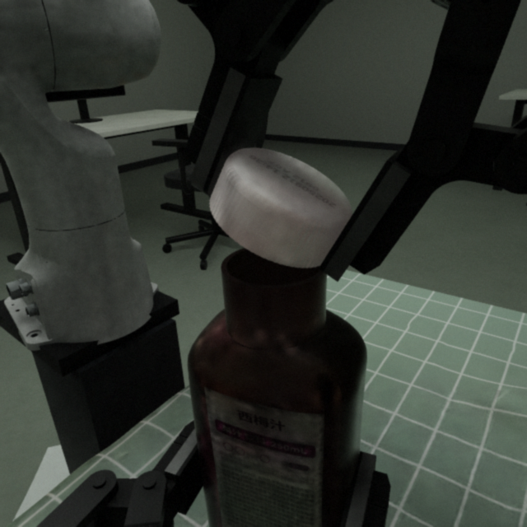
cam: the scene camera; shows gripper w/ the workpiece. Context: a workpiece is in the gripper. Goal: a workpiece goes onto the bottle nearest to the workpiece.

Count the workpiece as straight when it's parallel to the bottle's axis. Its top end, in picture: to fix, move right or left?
left

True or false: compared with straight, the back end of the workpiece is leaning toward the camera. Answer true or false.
true
